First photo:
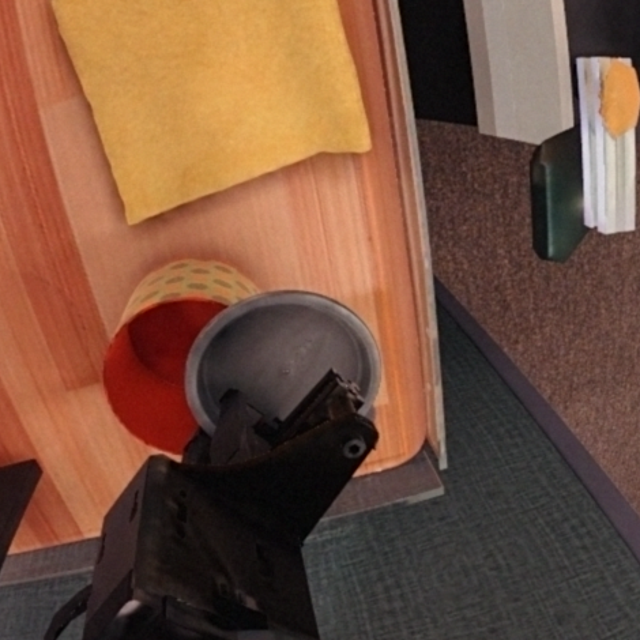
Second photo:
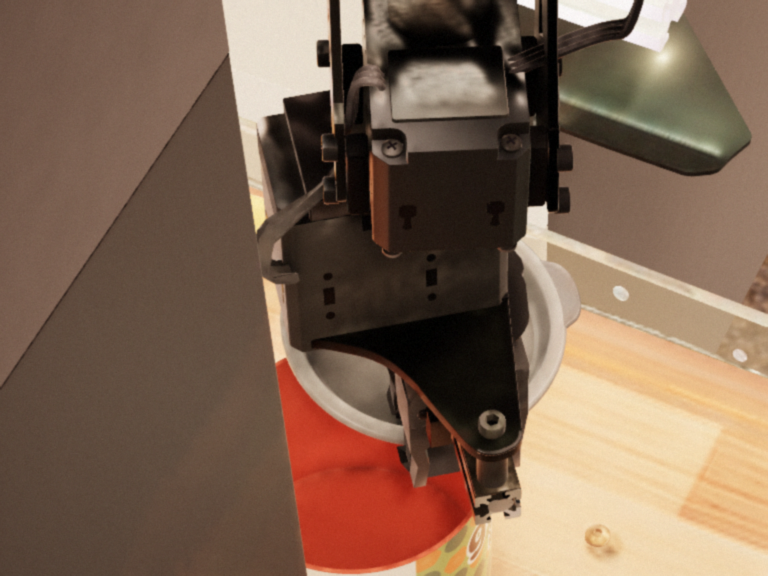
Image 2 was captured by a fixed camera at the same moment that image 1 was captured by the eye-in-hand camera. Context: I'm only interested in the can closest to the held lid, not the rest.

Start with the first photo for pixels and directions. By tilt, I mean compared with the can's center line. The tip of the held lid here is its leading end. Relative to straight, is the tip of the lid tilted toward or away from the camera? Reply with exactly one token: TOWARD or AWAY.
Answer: TOWARD
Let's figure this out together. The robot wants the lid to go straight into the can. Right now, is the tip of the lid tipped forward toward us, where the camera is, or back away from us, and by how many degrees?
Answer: Forward toward us, 5 degrees.
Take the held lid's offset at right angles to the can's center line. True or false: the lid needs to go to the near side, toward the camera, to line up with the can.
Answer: False
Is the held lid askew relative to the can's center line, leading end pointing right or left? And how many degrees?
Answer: Left, 1°
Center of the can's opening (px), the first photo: (190, 382)
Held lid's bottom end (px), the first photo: (282, 373)
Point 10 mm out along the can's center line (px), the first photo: (189, 396)
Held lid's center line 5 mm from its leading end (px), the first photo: (284, 381)
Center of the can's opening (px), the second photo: (353, 454)
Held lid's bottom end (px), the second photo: (421, 335)
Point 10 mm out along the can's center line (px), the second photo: (352, 429)
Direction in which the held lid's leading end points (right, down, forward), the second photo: [-0.06, 0.56, 0.83]
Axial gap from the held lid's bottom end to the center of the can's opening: 6 mm
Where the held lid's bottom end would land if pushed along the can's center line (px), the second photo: (422, 351)
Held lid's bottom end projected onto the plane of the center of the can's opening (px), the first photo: (281, 364)
